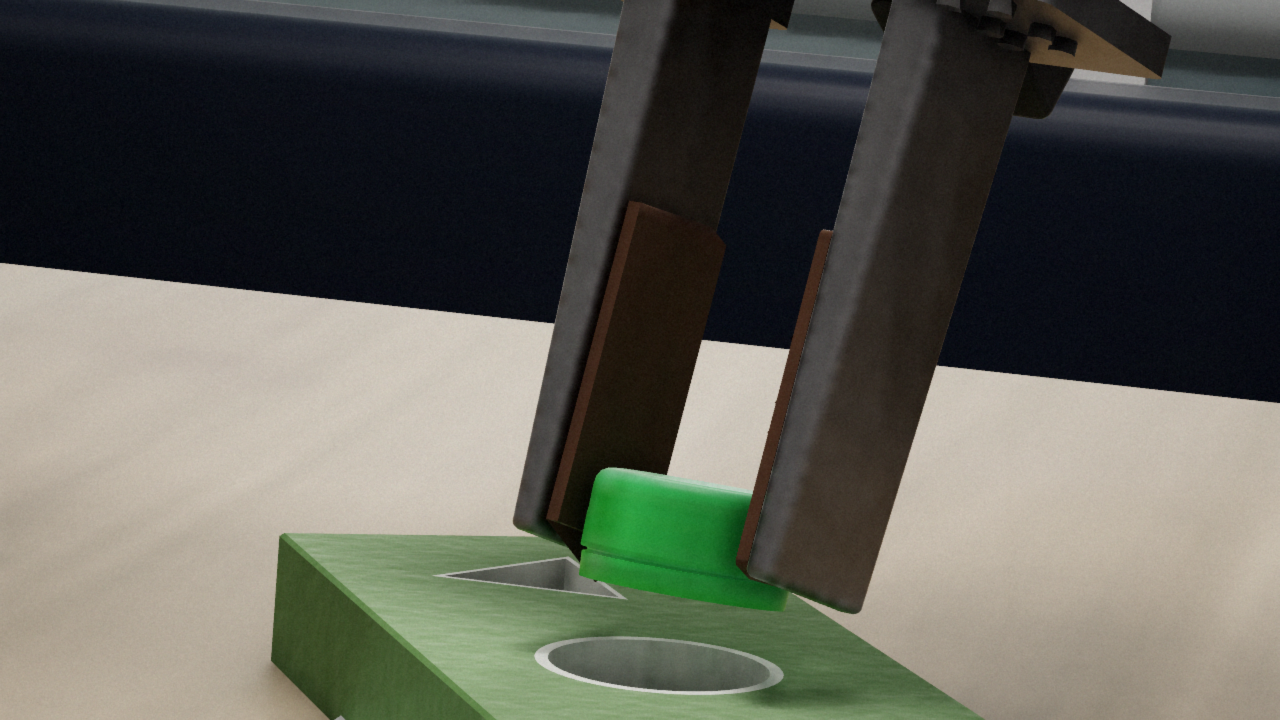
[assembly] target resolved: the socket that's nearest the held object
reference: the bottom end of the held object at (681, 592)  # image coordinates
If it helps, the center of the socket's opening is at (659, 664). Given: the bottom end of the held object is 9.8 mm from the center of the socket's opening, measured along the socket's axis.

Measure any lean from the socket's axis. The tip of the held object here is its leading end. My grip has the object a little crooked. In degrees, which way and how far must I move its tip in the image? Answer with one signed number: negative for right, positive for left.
-5°
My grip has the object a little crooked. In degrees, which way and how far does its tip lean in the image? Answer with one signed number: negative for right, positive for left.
5°
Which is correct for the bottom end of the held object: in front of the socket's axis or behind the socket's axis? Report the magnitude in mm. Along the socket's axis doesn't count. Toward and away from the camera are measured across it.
behind, 3.2 mm
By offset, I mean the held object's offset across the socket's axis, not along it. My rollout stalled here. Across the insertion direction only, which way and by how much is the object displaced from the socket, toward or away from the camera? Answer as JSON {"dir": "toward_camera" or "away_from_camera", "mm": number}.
{"dir": "away_from_camera", "mm": 3.2}
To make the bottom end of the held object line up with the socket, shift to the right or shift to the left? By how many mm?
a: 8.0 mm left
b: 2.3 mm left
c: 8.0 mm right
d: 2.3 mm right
b
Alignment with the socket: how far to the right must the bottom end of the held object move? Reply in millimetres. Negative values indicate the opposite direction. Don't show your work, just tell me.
-2.3
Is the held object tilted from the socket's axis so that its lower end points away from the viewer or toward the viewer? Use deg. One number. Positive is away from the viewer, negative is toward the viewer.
-9
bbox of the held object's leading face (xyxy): [578, 573, 785, 611]
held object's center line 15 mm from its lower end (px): (700, 486)
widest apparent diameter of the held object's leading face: 210 px
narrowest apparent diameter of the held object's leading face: 10 px
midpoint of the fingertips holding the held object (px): (686, 565)
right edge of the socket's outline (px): (770, 673)
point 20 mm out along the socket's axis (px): (670, 523)
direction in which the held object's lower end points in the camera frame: [-0.17, 0.98, 0.00]
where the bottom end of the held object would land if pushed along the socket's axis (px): (676, 661)
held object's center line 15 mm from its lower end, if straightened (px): (690, 486)
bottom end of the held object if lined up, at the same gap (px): (664, 595)
